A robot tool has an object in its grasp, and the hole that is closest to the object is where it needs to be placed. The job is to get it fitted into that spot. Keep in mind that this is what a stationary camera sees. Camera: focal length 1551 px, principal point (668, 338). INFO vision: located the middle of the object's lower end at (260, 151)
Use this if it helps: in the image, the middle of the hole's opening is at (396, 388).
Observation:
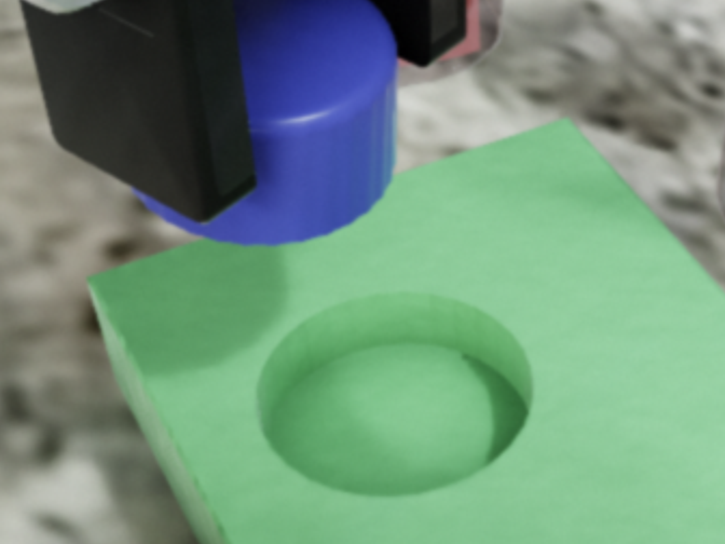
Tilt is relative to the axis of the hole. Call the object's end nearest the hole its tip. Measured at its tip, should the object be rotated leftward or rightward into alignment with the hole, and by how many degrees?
Rightward, 6°
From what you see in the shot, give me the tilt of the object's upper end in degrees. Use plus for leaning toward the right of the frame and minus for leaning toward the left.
6°
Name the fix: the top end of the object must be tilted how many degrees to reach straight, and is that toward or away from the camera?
3 degrees away from the camera
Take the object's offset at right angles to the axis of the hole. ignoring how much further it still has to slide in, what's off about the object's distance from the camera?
it's too far
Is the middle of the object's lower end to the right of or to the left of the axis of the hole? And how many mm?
left, 12.2 mm
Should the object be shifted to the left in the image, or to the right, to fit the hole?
It should be shifted to the right.
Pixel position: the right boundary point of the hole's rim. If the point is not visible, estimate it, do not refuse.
(531, 369)
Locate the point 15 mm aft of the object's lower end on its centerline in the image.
(258, 47)
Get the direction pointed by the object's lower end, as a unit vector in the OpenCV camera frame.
[-0.17, 0.66, 0.73]
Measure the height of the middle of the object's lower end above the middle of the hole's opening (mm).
30.5 mm
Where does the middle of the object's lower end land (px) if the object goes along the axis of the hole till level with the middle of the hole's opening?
(291, 334)
